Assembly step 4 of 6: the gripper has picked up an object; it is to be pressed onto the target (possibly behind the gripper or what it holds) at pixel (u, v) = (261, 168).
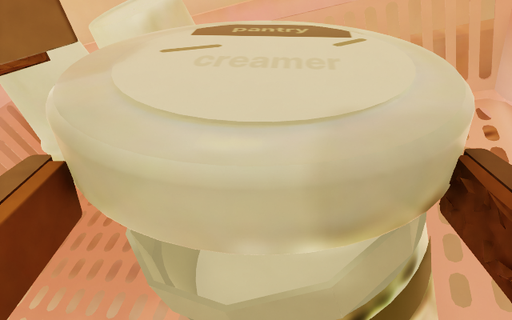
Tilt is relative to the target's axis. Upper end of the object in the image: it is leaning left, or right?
right

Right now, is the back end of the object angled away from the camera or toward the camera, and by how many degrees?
Away from the camera, 2 degrees

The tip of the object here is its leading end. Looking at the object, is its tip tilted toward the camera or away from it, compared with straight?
toward

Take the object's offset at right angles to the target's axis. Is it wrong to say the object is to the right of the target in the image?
No

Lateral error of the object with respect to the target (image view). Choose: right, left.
Right
